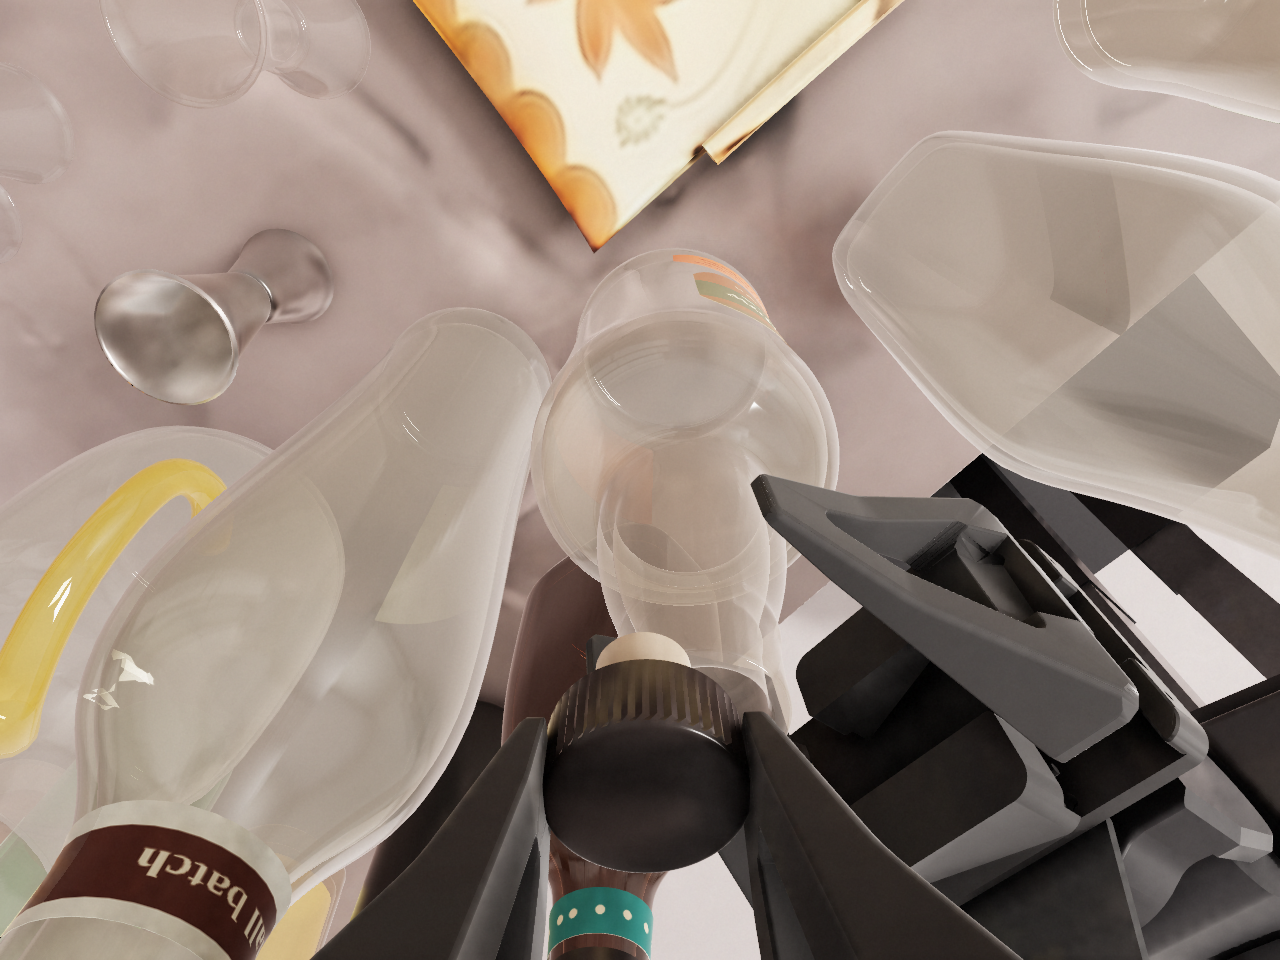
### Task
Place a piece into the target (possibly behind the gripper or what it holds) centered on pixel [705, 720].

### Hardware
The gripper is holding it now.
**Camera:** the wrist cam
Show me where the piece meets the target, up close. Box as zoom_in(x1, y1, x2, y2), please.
zoom_in(290, 350, 800, 860)
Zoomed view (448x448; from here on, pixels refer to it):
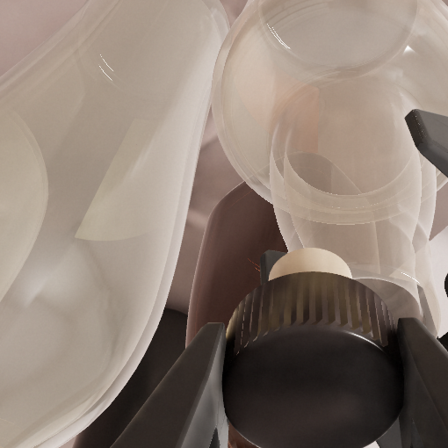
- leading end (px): [310, 278]
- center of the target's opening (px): [364, 325]
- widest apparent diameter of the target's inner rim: 118 px
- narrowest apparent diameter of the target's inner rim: 87 px
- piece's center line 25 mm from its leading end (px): [313, 386]
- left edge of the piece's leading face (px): [268, 280]
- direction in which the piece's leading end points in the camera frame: [-0.01, -0.43, 0.90]
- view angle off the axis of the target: 45 degrees
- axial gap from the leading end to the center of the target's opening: 1.0 mm
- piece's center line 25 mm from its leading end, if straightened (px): [308, 390]
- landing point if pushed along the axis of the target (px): [310, 274]
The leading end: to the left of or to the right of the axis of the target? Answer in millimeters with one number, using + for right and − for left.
-10.0
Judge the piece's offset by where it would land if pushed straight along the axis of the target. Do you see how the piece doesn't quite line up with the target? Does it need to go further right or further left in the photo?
It needs to go further right.
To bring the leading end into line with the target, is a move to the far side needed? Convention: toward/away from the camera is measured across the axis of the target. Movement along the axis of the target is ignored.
yes
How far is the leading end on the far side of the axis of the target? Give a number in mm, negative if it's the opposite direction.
-13.1
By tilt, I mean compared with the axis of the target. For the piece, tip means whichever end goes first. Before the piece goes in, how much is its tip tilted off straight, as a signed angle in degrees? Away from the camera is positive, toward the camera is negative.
+2°
